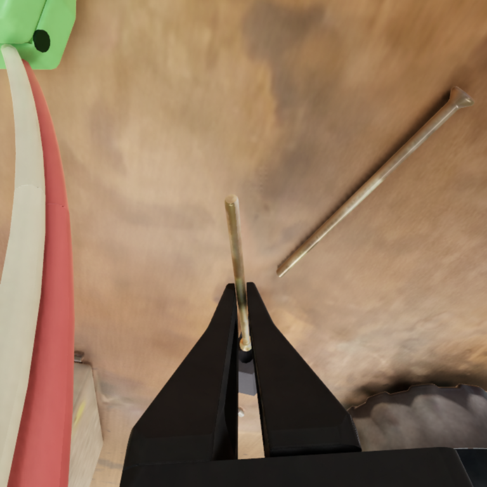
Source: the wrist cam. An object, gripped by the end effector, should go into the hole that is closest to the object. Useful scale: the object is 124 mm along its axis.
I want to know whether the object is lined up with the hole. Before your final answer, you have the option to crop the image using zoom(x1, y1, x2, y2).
zoom(190, 300, 290, 400)
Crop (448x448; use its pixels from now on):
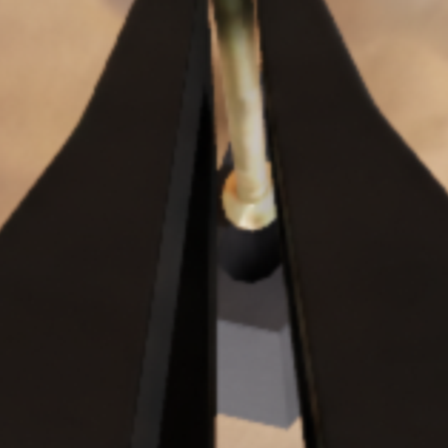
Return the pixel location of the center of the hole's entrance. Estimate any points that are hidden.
(252, 247)
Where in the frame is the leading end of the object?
(253, 197)
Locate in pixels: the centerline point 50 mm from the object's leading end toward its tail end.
(237, 40)
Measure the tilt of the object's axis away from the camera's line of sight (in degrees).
18 degrees
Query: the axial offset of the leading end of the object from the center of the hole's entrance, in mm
6.4 mm
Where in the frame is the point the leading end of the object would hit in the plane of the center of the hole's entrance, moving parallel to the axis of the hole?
(256, 223)
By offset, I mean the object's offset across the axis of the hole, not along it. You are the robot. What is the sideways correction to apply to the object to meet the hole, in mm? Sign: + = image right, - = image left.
-0.9 mm
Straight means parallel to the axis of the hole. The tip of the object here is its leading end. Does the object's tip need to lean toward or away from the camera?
It needs to lean toward the camera.
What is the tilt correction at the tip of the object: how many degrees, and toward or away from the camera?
13° toward the camera
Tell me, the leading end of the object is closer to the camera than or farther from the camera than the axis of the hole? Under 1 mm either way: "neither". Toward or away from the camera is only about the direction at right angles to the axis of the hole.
Farther
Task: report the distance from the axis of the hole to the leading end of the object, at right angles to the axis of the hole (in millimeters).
3.7 mm
